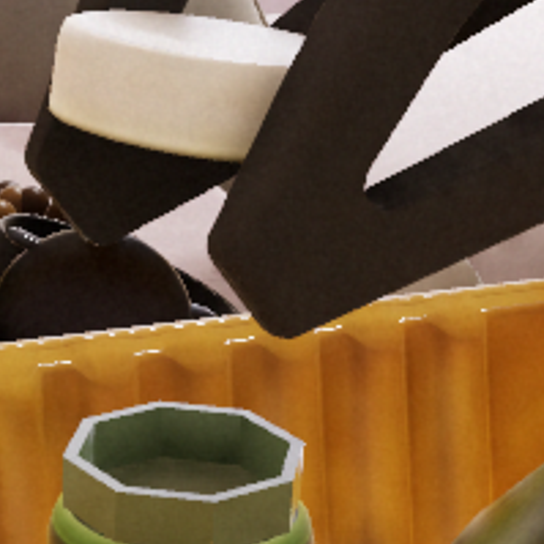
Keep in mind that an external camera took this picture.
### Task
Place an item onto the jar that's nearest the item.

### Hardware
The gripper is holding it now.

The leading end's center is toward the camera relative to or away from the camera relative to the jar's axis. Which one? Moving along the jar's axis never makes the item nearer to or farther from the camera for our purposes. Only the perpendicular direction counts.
away
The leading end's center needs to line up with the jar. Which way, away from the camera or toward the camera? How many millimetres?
toward, 2.9 mm
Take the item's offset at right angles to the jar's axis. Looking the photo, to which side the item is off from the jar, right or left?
Right
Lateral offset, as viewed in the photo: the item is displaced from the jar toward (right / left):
Right
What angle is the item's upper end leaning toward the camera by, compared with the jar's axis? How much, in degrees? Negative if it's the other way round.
-4
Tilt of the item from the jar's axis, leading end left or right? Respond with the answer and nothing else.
left
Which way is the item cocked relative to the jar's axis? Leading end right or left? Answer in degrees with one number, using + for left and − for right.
5
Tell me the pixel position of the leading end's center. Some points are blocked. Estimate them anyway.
[204, 131]
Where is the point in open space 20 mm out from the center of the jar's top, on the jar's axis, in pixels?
[191, 272]
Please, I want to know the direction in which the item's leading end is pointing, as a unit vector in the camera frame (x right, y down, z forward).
[-0.13, 0.93, 0.36]
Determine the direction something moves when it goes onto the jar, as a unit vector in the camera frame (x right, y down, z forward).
[-0.04, 0.90, 0.43]
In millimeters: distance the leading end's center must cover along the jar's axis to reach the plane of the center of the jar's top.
34.2 mm
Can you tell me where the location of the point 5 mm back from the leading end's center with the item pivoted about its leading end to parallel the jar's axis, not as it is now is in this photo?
[205, 82]
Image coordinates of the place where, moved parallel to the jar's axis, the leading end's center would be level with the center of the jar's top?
[193, 436]
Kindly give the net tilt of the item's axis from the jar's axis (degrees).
7°
